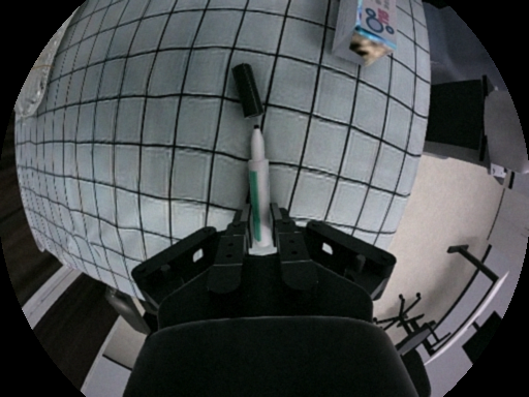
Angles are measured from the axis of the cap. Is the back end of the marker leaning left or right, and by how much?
Left, 12°
